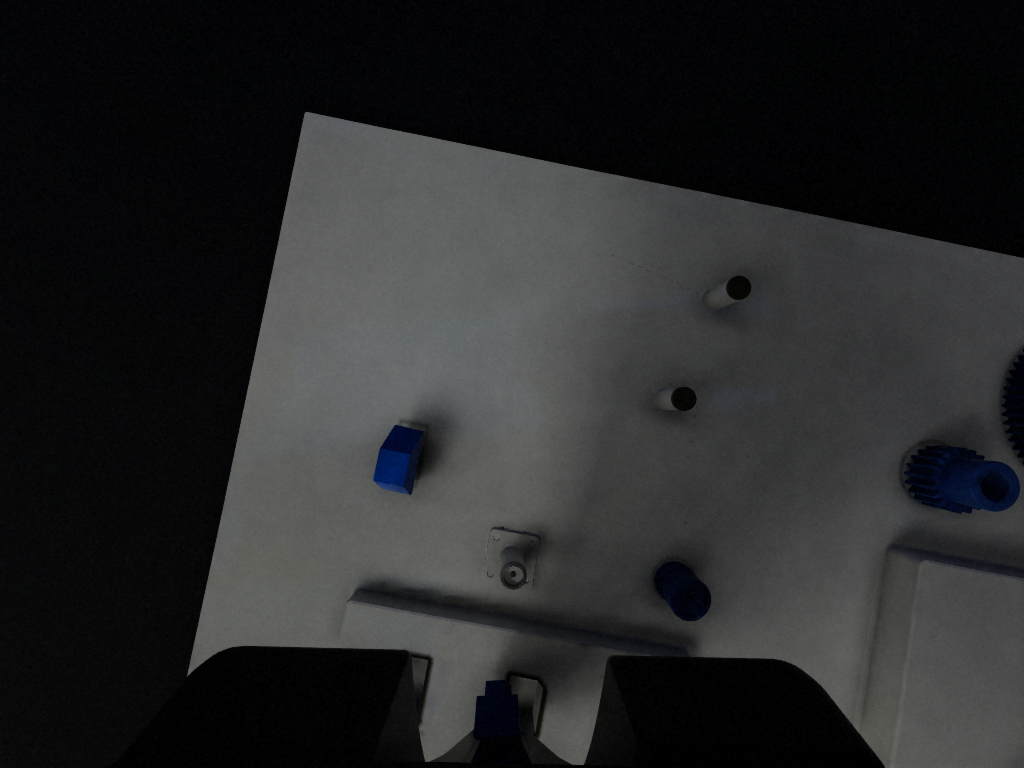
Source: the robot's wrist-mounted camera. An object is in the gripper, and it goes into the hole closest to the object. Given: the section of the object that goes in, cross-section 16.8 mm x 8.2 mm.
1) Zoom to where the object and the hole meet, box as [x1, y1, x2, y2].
[420, 608, 580, 768]
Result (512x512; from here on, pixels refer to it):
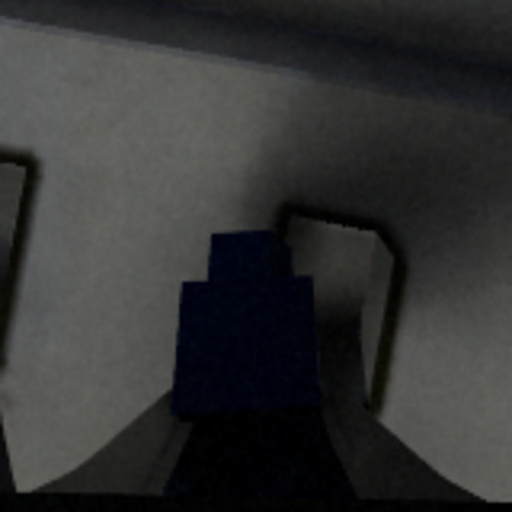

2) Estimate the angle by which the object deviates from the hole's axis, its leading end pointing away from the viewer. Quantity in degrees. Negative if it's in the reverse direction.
-1

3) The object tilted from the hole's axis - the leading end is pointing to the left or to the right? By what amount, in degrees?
0°

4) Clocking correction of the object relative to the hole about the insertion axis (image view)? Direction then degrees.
CW 14 deg

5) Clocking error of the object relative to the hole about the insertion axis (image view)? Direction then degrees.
CCW 14 deg

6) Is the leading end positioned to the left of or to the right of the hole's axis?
Left

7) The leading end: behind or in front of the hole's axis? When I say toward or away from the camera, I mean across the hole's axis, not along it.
In front

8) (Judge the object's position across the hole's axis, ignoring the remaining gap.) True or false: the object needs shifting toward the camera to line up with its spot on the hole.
False

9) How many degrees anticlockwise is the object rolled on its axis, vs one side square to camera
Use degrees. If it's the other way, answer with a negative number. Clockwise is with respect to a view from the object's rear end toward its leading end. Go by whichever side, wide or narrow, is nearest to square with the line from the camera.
4
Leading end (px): (255, 316)
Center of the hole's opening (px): (328, 324)
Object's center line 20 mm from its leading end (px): (253, 483)
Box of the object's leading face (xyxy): [210, 228, 299, 404]
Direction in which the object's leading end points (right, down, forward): [-0.02, 0.02, 1.00]
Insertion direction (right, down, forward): [-0.02, 0.03, 1.00]
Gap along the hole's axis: 5.3 mm
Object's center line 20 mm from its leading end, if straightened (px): (255, 480)
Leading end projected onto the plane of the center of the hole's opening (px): (256, 279)
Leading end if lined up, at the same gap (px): (330, 362)
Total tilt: 1°
